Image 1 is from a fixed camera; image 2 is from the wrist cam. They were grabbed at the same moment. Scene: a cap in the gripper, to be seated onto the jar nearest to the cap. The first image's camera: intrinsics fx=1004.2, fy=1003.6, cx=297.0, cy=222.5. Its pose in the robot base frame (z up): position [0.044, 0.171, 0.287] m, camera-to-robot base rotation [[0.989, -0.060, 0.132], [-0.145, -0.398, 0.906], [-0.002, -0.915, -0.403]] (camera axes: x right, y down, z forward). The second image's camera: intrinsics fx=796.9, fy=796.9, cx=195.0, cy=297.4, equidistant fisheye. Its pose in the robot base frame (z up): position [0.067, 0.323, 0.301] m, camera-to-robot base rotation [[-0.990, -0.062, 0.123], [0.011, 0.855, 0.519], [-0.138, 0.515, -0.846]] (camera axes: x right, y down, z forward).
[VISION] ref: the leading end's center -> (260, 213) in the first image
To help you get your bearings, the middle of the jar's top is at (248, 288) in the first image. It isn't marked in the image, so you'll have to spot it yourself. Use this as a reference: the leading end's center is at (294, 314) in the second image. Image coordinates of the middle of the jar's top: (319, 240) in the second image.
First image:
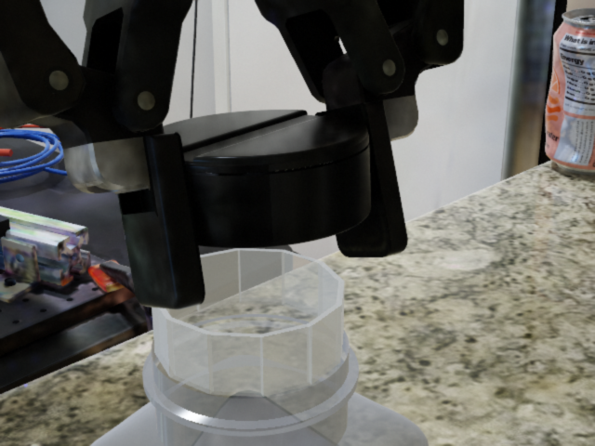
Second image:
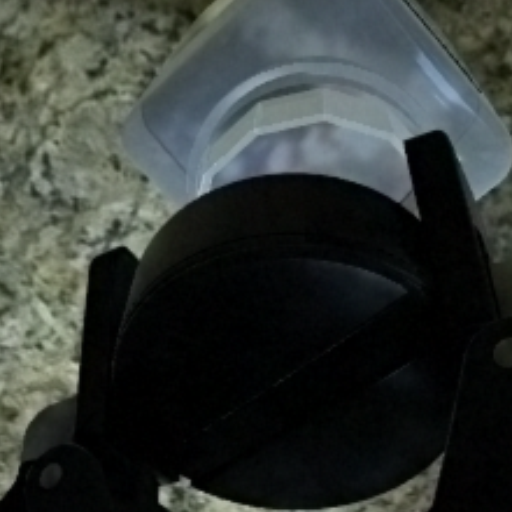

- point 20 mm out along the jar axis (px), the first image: (246, 212)
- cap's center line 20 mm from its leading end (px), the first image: (255, 132)
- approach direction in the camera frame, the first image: [0.00, 0.92, 0.40]
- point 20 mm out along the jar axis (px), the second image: (319, 298)
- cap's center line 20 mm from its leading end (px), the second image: (292, 401)
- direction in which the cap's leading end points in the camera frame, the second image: [0.10, -0.61, 0.78]
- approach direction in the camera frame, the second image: [0.14, -0.51, 0.85]
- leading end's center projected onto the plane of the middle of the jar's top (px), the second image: (297, 262)
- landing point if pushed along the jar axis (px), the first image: (261, 278)
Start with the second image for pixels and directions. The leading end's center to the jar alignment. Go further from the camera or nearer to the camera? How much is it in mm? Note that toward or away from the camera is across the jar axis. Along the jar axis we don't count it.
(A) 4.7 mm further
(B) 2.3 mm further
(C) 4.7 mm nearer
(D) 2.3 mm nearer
C
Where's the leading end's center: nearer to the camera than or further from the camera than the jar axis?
further
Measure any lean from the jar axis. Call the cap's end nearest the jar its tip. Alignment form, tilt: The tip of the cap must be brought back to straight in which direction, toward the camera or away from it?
The tip must be brought back 7° away from the camera.
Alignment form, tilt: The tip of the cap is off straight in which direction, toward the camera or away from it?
The tip is off straight by 7° toward the camera.
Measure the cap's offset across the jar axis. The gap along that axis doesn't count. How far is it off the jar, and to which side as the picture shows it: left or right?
3.9 mm to the left
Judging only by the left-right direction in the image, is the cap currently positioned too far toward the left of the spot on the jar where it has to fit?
Yes
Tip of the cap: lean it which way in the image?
Right
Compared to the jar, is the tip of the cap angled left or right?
Left.
